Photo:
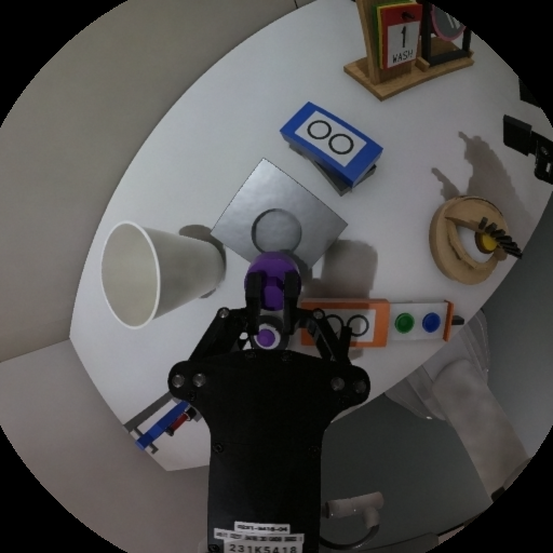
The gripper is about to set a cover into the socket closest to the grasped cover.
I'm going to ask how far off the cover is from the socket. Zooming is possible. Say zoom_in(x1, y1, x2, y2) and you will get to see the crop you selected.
zoom_in(220, 180, 380, 340)
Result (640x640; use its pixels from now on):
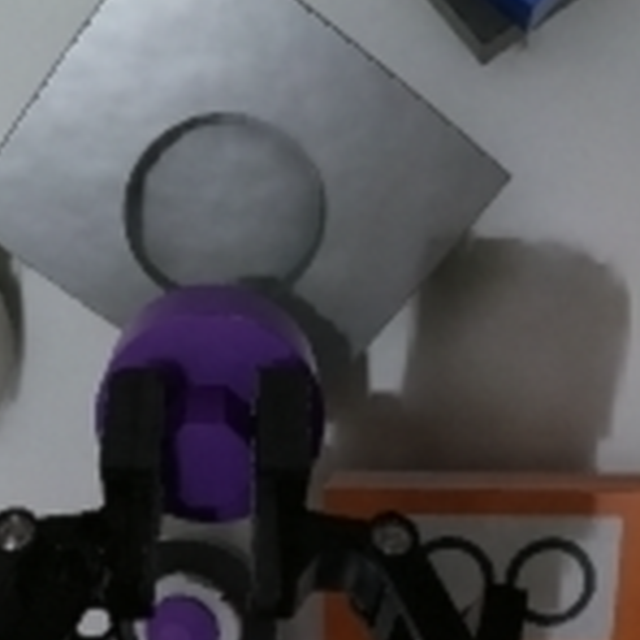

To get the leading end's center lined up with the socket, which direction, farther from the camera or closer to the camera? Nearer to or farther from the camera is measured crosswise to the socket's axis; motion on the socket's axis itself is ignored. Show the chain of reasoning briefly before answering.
Leading end at (212, 383), socket at (224, 213)
Gap along the axis ≈ 26.0 mm
Pushed straight in, it lands at (216, 335)
Its miss has a component of 122.5 px farther from the camera
Scale that way ≈ 4.68 px/mm
Offset = 122.5 / 4.68 = 26.2 mm
=> closer

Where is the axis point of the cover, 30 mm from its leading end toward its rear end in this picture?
(207, 458)

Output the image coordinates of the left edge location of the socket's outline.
(122, 206)

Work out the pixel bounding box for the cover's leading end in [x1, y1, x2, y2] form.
[109, 283, 315, 474]

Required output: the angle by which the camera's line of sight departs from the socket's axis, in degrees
11 deg

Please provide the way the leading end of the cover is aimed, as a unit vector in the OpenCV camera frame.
[0.01, -0.38, 0.93]

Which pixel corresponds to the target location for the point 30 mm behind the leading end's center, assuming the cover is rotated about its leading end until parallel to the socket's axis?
(206, 459)
